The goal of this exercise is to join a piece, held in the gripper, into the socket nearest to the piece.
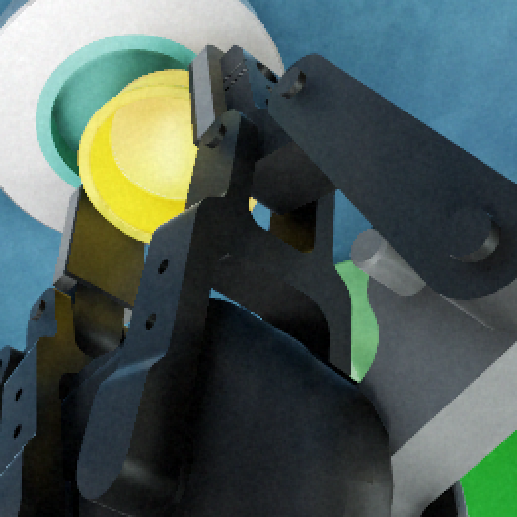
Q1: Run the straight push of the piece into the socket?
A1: No. Tilt the piece's tail end 14 degrees right and 5 degrees away from the camera, pivoting on its leading end. Move the piece 12.0 mm left and 3.5 mm towards the camera. Then push it straight in.
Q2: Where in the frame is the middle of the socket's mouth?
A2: (132, 125)
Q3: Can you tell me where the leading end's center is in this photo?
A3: (178, 139)
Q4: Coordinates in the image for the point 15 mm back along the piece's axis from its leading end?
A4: (169, 165)
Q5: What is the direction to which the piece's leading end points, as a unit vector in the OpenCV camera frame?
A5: [0.20, -0.49, 0.85]
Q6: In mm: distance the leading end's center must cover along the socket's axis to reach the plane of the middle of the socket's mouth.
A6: 5.4 mm
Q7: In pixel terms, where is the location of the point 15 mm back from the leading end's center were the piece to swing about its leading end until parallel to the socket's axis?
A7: (184, 168)
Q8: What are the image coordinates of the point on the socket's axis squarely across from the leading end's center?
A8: (133, 135)
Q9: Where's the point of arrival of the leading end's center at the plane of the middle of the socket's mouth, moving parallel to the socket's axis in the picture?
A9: (176, 129)
